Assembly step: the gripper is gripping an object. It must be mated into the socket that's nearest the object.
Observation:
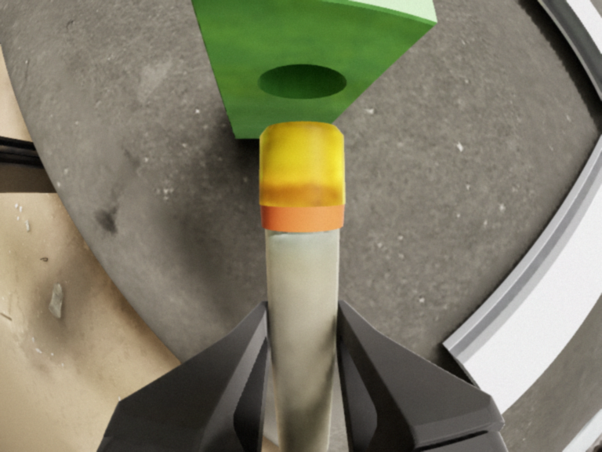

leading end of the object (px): (301, 128)
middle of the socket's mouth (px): (302, 84)
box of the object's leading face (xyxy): [263, 120, 340, 134]
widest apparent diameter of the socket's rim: 90 px
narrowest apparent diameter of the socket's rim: 35 px
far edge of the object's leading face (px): (301, 134)
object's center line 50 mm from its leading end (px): (302, 272)
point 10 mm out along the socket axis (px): (301, 111)
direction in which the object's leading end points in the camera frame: [-0.01, -0.99, -0.16]
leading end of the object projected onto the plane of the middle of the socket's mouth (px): (301, 87)
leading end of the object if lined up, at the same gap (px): (301, 125)
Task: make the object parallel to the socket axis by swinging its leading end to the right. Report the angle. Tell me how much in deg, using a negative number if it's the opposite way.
1
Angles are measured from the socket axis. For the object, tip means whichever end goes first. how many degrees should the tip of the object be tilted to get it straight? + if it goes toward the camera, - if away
-5°
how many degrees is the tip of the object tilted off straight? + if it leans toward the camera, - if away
+5°
